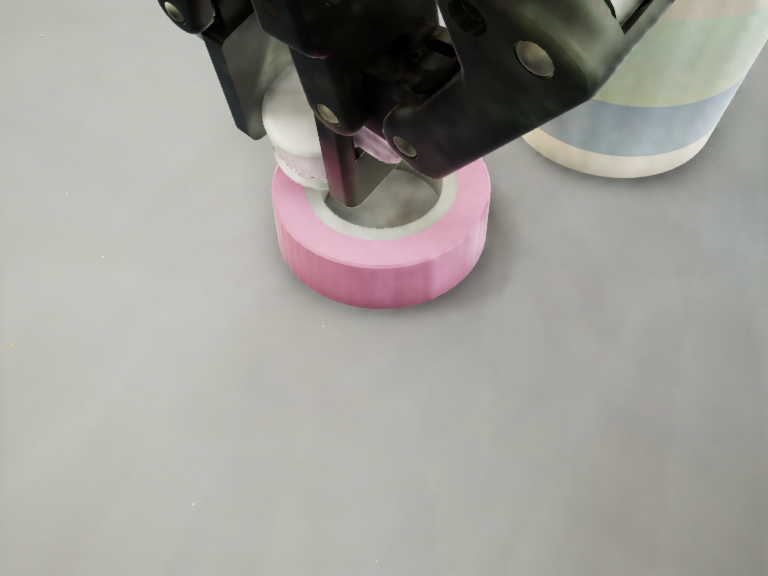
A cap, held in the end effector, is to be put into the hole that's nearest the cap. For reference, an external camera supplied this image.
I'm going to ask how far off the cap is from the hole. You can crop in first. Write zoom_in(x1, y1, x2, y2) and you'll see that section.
zoom_in(100, 0, 480, 380)
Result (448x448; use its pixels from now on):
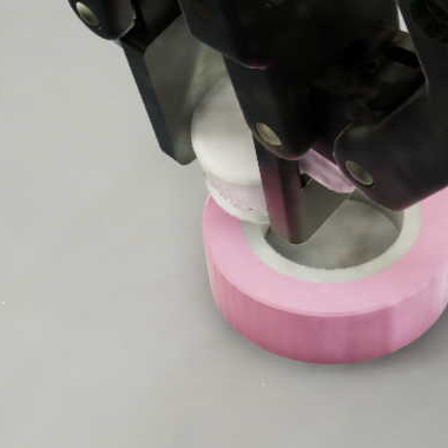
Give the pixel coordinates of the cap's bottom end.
[271, 163]
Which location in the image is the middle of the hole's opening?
[331, 214]
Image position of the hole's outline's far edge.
[327, 164]
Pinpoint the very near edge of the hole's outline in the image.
[335, 269]
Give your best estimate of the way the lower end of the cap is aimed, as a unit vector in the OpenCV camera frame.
[0.12, 0.31, 0.94]
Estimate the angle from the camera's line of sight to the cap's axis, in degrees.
29
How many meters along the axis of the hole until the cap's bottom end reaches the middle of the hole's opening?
0.0052 m
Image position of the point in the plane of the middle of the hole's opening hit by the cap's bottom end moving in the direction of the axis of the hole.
[272, 181]
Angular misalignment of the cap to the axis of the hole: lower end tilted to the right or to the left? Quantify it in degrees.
8° right
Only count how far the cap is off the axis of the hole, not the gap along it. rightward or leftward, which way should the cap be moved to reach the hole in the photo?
rightward
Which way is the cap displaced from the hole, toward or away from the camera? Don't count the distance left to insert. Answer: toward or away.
away
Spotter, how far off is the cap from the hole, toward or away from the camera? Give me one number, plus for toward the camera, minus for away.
-10.2 mm
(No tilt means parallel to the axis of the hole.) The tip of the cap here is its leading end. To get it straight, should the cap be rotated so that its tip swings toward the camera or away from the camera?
Toward the camera
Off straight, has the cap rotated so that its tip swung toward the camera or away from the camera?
Away from the camera
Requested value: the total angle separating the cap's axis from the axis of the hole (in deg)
21
